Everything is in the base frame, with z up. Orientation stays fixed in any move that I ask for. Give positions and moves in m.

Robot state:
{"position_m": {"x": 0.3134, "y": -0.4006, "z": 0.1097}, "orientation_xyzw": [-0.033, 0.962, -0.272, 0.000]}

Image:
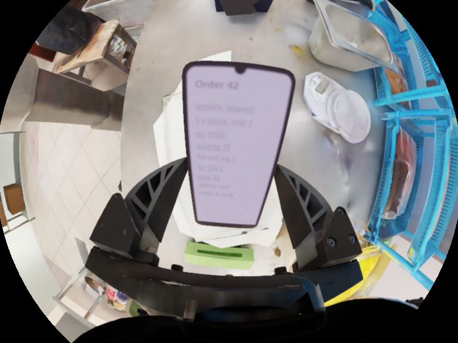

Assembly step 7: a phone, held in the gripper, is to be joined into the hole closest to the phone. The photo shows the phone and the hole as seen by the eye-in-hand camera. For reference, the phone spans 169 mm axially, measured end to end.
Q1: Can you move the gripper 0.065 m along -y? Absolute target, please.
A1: {"x": 0.3134, "y": -0.4656, "z": 0.1097}
